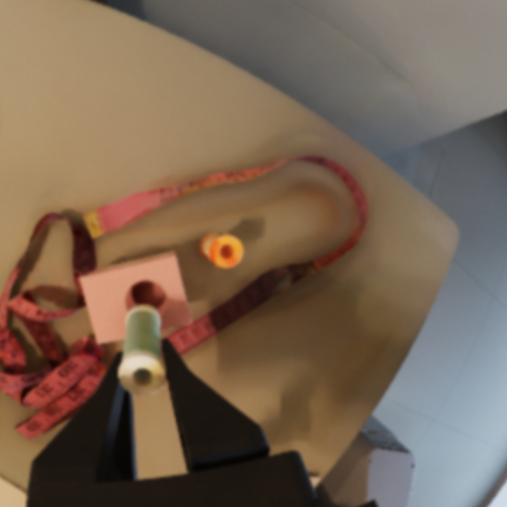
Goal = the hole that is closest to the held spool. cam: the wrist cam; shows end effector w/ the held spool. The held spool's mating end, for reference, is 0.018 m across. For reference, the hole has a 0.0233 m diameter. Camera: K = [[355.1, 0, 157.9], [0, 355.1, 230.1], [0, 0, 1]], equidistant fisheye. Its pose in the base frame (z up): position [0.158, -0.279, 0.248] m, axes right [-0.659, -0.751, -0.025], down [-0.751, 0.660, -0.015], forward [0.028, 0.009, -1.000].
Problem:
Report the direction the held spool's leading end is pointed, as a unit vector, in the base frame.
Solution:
[0.16, -0.06, -0.99]

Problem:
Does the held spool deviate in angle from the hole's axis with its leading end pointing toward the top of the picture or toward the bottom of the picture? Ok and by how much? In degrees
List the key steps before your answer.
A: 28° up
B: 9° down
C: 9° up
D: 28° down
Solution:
Leading end at (143, 320)
50 mm back along its center line: (142, 368)
If it were straight, that would be at (134, 350)
The difference has a component of 18.6 px toward the bottom of the picture
At about 2.41 px/mm, that's 18.6 / 2.41 = 7.7 mm
Its tail end leans asin(7.7 / 50) = 9° that way, so its leading end points toward the top of the picture
Answer: C

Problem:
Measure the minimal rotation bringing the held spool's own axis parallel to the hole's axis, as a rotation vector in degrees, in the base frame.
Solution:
[3, 9, 0]

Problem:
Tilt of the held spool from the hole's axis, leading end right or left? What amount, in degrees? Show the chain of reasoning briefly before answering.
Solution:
Leading end at (143, 320)
50 mm back along its center line: (142, 368)
If it were straight, that would be at (134, 350)
The difference has a component of 7.8 px right
At about 2.61 px/mm, that's 7.8 / 2.61 = 3.0 mm
Its tail end leans asin(3.0 / 50) = 3° that way, so its leading end points left
Answer: 3° left

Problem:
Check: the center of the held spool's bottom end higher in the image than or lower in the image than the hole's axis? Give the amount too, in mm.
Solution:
7.5 mm lower

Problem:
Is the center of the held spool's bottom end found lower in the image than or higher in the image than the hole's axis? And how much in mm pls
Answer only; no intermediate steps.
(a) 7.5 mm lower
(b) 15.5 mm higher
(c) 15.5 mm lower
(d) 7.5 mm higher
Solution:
a

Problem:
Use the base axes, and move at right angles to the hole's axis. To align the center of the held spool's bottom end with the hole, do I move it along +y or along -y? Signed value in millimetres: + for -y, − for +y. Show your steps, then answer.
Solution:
Move right ≈ 0.9 mm, along [-0.66, -0.75, 0.00]
Move toward the bottom of the picture ≈ -7.5 mm, along [-0.75, 0.66, 0.00]
y: 0.9 × -0.75 + -7.5 × 0.66 = -5.6 mm
Answer: 5.6

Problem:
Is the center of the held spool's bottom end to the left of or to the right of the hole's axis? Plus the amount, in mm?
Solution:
0.9 mm left
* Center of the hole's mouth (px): (146, 301)
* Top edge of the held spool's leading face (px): (143, 303)
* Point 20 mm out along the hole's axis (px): (143, 308)

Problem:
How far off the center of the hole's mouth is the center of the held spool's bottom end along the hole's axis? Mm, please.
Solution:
Can't tell exactly when looking along the axis: roughly 7 to 27 mm. A side view would settle it.
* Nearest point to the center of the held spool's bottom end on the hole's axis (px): (144, 306)
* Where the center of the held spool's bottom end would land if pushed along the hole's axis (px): (144, 314)
